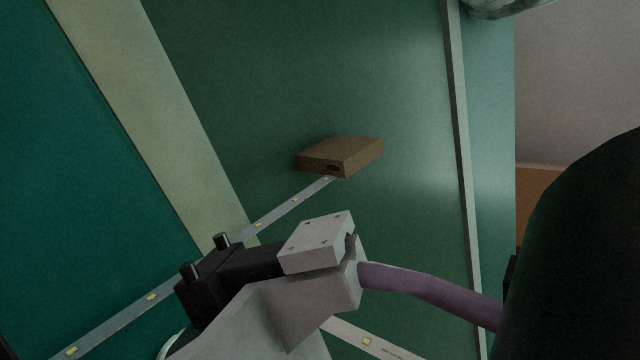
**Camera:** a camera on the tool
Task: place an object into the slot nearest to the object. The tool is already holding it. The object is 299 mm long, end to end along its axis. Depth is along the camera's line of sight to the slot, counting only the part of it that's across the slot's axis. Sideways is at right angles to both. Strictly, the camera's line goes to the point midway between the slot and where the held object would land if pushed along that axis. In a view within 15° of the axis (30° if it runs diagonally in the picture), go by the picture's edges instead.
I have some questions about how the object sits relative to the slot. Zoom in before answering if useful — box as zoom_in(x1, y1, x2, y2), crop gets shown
zoom_in(270, 110, 370, 210)
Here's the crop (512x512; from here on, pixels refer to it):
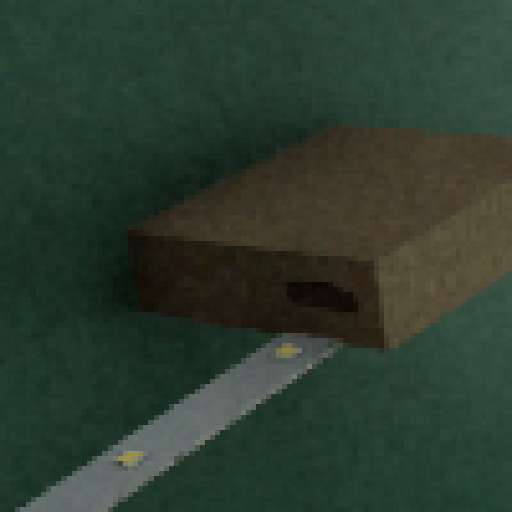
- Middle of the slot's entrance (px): x=320, y=294
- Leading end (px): x=314, y=338
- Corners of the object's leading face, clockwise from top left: x=287, y=331, x=342, y=340, x=342, y=346, x=288, y=337
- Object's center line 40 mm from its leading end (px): x=126, y=454
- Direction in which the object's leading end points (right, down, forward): [0.62, -0.38, 0.68]
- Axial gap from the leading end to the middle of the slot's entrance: 0.2 mm
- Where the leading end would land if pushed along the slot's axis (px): x=315, y=338
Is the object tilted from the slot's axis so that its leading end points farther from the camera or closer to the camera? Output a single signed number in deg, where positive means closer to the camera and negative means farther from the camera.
0.2
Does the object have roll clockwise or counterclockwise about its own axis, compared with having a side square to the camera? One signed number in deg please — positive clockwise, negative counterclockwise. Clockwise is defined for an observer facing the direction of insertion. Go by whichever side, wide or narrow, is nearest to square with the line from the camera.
31.7
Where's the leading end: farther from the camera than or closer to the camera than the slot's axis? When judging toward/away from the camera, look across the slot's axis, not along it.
Farther
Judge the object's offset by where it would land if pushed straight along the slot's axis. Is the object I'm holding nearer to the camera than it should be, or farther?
It's farther than it should be.
